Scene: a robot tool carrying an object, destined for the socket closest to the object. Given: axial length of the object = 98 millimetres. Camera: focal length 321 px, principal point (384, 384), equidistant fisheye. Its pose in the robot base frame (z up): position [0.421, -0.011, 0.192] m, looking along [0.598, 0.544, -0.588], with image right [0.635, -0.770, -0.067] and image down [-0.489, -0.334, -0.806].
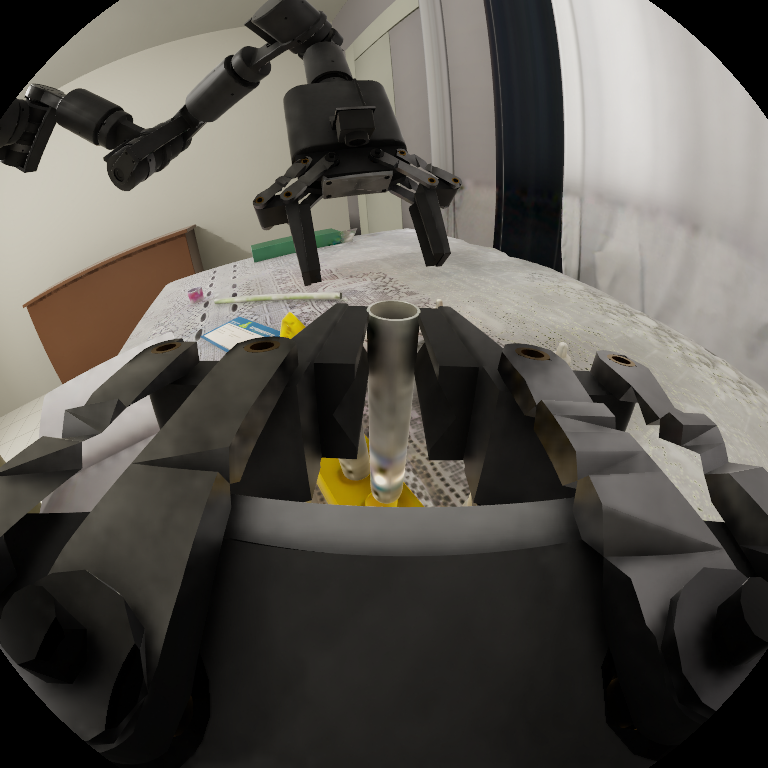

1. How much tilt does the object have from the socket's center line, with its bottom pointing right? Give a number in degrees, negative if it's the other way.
-5

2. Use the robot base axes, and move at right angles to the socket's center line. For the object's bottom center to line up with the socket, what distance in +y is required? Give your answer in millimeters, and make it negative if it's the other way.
+0.6

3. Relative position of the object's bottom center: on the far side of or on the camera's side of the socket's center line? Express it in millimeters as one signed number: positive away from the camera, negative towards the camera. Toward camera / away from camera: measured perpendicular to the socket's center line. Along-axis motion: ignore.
+2.1

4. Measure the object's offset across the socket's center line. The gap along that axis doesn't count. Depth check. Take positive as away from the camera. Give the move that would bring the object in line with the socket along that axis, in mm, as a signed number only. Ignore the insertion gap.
-2.1

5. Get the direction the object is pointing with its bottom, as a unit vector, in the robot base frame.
[-0.06, 0.06, -1.00]

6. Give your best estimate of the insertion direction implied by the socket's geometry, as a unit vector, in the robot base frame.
[0.00, 0.00, -1.00]

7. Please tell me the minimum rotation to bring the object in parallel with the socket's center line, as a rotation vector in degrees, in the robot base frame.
[-4, -3, 0]

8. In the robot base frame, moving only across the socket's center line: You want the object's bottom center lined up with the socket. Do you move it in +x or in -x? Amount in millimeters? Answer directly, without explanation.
-x, 3.7 mm
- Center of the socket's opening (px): (381, 502)
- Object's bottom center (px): (386, 494)
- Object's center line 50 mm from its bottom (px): (389, 423)
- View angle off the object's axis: 34 degrees
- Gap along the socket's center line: 3.7 mm
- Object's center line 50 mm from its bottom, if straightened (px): (378, 423)
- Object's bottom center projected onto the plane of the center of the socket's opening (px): (386, 498)
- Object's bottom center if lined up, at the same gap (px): (380, 498)
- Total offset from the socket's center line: 3.7 mm
